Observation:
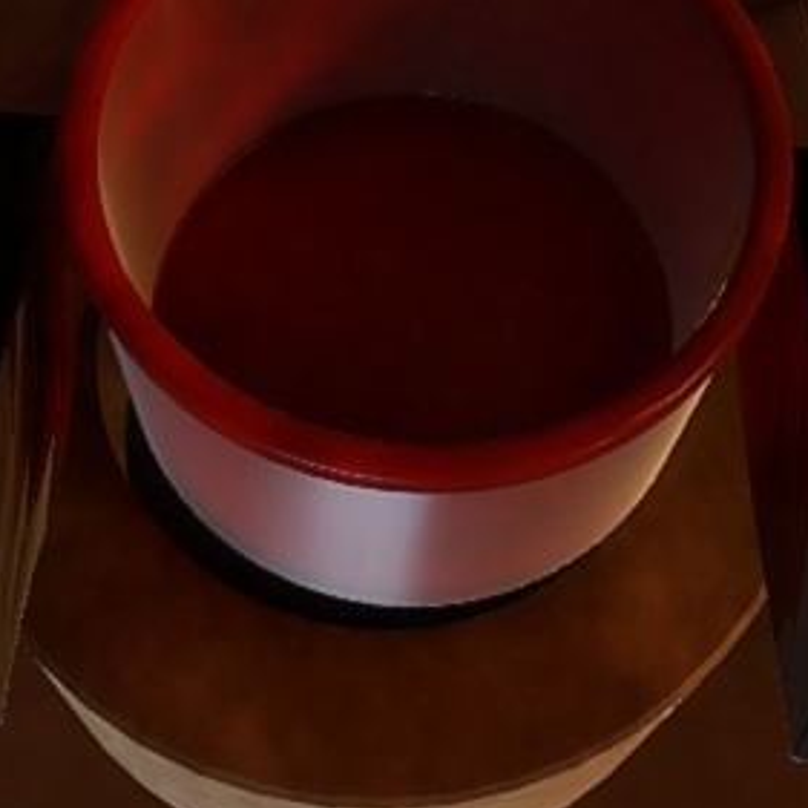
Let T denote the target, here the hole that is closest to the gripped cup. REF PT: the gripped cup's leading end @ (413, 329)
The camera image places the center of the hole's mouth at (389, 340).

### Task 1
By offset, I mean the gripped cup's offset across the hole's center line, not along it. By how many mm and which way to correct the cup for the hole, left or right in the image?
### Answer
2.0 mm left
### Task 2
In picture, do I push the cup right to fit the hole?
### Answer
No
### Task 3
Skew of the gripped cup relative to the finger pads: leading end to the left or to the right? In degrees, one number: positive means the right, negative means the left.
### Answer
0
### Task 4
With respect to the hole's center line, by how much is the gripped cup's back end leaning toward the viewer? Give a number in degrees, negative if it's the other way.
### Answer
-1
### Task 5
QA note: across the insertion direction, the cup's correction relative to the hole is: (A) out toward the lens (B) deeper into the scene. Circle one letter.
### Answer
A
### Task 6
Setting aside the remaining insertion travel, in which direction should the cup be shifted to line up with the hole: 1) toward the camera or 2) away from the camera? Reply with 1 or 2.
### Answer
1
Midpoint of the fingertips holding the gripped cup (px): (424, 183)
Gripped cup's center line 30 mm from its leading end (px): (428, 164)
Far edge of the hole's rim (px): (412, 94)
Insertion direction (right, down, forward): [-0.08, 0.46, 0.88]
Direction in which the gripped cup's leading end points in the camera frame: [-0.08, 0.48, 0.88]
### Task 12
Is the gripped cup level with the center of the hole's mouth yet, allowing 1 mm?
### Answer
Yes
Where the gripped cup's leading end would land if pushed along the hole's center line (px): (413, 333)
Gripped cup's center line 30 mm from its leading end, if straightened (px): (430, 170)
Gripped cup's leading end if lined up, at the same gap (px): (389, 336)
